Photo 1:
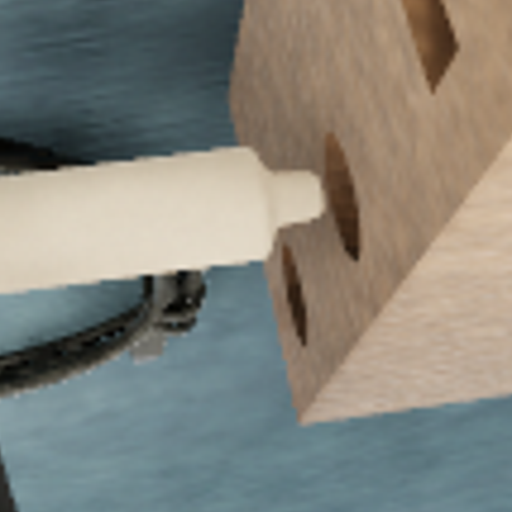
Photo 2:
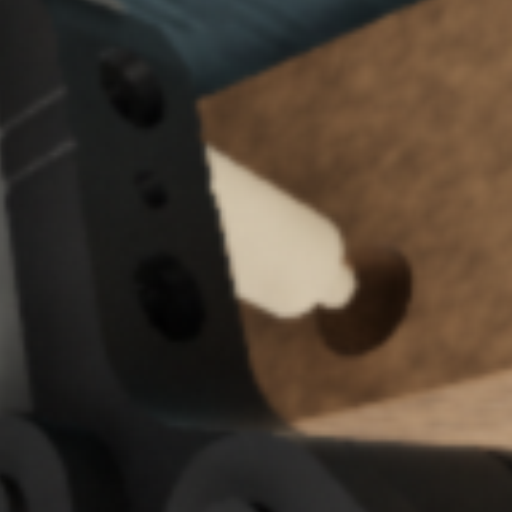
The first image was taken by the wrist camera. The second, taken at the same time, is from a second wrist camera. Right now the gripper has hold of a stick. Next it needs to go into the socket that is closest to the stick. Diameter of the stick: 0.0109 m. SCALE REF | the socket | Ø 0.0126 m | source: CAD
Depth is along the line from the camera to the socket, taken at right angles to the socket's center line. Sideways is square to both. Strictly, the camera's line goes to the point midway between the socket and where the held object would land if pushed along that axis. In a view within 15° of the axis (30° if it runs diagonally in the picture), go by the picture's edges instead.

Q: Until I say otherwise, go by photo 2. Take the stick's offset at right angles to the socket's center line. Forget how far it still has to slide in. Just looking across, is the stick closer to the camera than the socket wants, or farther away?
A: farther away

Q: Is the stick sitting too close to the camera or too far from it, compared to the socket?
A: Too far
